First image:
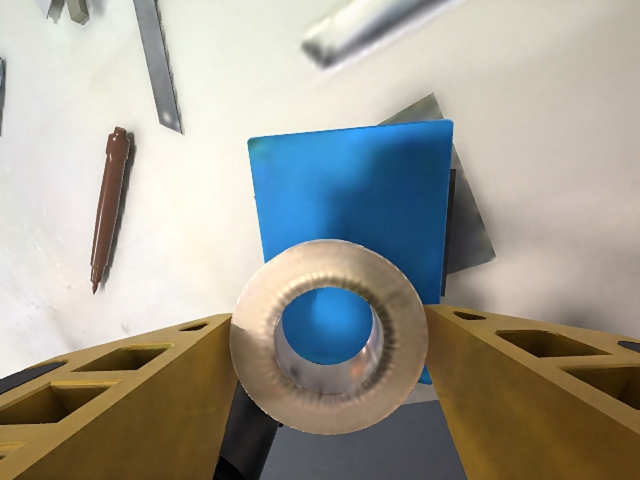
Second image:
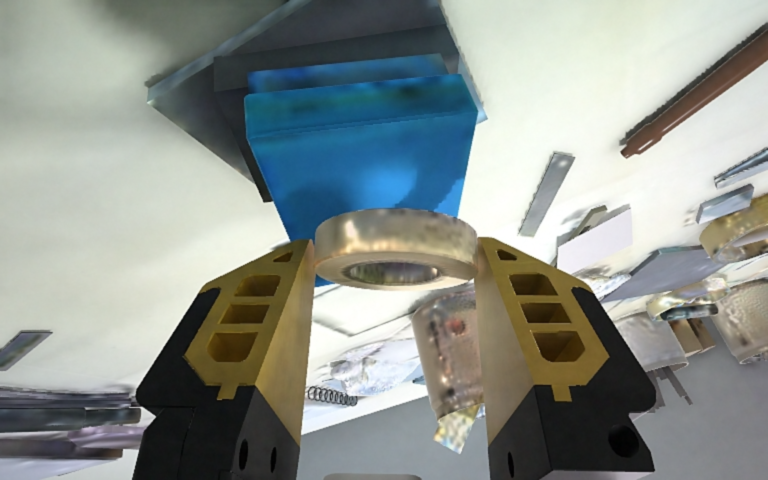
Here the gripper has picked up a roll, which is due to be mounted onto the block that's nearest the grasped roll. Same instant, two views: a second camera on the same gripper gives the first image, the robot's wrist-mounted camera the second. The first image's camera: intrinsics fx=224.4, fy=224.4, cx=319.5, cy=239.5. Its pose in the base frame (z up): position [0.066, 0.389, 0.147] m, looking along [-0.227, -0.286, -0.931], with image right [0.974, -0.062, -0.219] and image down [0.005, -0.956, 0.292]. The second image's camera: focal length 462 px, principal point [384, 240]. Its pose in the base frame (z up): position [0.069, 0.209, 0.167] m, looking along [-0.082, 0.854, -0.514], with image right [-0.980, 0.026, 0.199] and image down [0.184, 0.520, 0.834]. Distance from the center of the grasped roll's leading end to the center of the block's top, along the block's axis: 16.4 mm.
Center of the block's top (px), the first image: [346, 272]
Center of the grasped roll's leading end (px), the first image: [327, 321]
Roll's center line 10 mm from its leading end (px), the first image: [328, 336]
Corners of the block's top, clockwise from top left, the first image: [244, 138], [463, 114], [433, 386], [277, 364]
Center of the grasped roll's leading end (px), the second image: [395, 237]
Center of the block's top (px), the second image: [374, 217]
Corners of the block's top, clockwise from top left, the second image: [247, 140], [482, 101], [449, 263], [306, 291]
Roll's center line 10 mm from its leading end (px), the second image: [395, 265]
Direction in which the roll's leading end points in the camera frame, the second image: [0.03, -0.95, 0.31]
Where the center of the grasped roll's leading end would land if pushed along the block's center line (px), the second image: [386, 199]
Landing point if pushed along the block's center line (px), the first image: [335, 295]

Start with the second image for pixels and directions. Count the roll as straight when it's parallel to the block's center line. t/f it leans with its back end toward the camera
false

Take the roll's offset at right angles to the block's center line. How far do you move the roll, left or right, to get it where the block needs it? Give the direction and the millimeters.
5.7 mm left

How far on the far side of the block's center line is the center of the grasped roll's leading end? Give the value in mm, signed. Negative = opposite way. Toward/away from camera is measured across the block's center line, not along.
-9.5

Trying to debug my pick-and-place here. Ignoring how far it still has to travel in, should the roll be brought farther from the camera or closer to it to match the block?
Farther

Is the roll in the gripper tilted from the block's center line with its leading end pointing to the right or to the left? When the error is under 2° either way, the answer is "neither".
Right

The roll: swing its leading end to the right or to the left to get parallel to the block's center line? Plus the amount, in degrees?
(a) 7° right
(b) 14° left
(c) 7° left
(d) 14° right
b

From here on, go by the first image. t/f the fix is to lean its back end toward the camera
false

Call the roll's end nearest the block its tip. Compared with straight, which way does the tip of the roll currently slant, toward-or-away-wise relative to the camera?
Away from the camera

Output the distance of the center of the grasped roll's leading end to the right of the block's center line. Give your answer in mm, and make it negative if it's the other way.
-1.8

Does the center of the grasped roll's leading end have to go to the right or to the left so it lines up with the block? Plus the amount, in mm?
Right, 1.8 mm

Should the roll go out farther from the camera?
No
